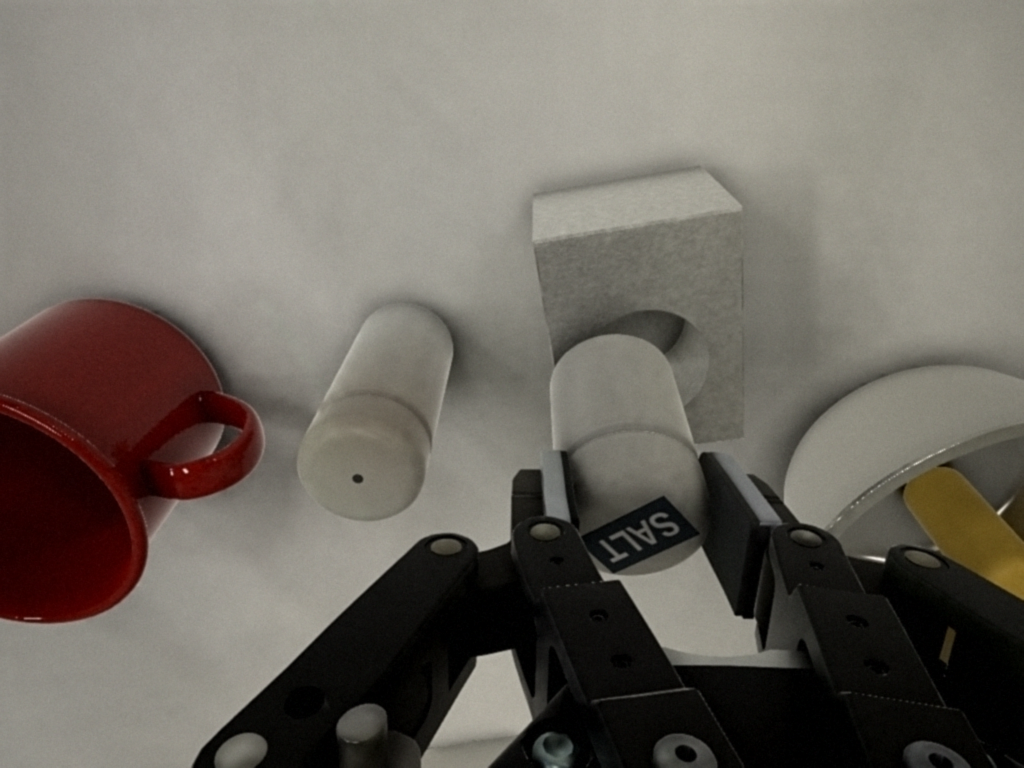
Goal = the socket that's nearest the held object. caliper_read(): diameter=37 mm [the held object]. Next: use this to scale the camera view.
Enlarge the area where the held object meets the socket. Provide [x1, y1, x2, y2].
[350, 210, 710, 570]
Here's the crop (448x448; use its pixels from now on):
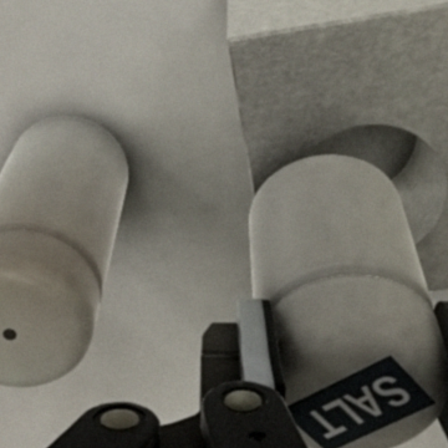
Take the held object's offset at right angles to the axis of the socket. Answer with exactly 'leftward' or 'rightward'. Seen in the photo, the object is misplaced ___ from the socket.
leftward
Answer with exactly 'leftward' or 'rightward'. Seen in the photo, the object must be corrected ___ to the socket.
rightward
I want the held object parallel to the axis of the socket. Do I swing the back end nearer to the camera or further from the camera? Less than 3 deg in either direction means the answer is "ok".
Nearer
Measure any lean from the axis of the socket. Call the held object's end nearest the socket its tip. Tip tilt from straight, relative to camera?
7.8° toward the camera.
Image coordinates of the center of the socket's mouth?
(367, 196)
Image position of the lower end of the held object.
(323, 213)
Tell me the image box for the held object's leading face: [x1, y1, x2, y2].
[250, 151, 398, 268]
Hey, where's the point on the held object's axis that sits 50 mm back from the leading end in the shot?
(349, 365)
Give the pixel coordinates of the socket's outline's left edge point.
(291, 215)
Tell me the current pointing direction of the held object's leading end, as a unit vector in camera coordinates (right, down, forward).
[0.01, -0.61, 0.79]
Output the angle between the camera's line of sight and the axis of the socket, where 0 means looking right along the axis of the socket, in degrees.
29.5 deg
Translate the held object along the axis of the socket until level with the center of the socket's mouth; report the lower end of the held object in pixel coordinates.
(322, 205)
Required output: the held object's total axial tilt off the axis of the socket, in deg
7.9 deg
